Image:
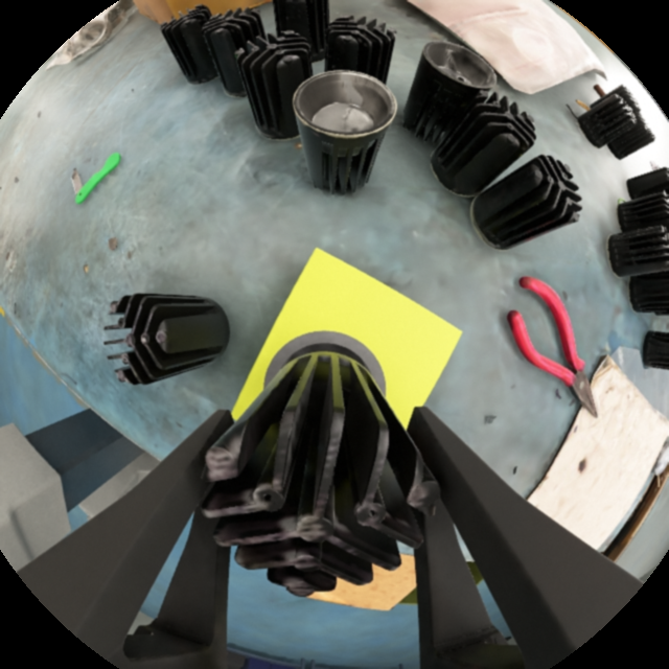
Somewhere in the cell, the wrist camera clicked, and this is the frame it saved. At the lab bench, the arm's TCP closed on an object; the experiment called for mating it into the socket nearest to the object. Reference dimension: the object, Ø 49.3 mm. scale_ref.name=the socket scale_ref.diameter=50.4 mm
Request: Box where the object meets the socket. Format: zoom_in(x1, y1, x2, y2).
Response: zoom_in(160, 290, 530, 660)
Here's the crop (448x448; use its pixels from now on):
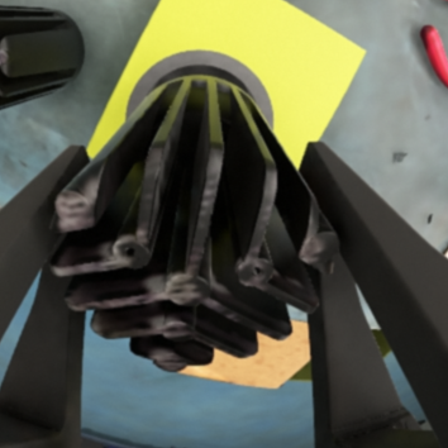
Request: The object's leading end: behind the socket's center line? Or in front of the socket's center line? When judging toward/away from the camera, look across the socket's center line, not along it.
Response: Behind
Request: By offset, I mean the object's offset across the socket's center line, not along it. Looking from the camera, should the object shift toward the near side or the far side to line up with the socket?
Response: Near side
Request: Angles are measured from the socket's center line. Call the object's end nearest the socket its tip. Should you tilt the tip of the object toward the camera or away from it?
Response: toward
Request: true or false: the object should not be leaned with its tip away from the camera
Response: true
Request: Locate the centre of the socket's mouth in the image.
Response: (199, 125)
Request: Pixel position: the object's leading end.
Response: (198, 145)
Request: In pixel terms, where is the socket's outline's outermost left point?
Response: (139, 121)
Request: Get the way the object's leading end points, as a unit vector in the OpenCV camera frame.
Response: [-0.02, -0.02, 1.00]
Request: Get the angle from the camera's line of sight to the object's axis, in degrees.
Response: 17°
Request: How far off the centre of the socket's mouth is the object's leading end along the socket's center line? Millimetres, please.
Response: 22 mm
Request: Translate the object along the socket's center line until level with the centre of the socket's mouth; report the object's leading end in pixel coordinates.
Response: (199, 127)
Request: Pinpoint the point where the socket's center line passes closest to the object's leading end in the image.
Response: (198, 142)
